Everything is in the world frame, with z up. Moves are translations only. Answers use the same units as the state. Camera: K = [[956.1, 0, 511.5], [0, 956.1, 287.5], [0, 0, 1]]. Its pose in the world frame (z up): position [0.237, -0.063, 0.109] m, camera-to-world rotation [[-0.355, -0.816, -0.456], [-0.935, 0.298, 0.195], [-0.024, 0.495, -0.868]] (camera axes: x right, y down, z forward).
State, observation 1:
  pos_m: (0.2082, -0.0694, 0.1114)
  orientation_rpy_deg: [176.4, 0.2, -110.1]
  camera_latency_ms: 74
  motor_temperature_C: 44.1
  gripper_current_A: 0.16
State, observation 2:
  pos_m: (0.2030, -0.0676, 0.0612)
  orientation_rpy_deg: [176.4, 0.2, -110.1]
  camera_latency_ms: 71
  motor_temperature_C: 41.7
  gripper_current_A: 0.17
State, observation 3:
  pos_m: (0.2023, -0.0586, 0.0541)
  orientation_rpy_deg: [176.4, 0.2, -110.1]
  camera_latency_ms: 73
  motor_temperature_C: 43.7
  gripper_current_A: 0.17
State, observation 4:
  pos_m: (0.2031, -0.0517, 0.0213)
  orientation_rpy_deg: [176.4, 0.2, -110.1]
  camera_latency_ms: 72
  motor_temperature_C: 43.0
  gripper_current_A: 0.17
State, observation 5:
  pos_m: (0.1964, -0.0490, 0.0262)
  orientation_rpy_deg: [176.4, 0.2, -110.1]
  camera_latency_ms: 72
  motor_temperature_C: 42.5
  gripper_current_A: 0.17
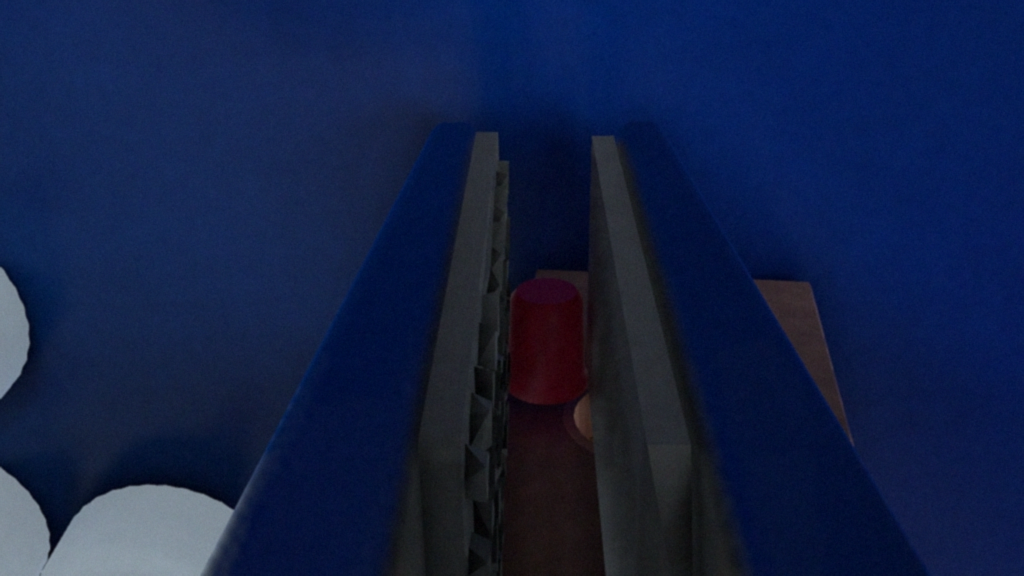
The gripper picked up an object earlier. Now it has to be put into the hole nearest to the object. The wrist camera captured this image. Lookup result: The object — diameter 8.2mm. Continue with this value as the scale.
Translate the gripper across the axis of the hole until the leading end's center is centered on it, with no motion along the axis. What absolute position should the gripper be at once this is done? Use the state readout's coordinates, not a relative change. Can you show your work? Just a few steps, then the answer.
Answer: Now at (0.1964, -0.0490, 0.0262)
Move by (-0.0029, -0.0081, -0.0001)
x: 0.1964 - 0.0029 = 0.1935
y: -0.0490 - 0.0081 = -0.0571
z: 0.0262 - 0.0001 = 0.0261
=> (0.1935, -0.0571, 0.0261)
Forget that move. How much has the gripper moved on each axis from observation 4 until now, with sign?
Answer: (-0.0067, 0.0027, 0.0049)
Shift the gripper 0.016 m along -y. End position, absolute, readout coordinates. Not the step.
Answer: (0.1964, -0.0650, 0.0262)
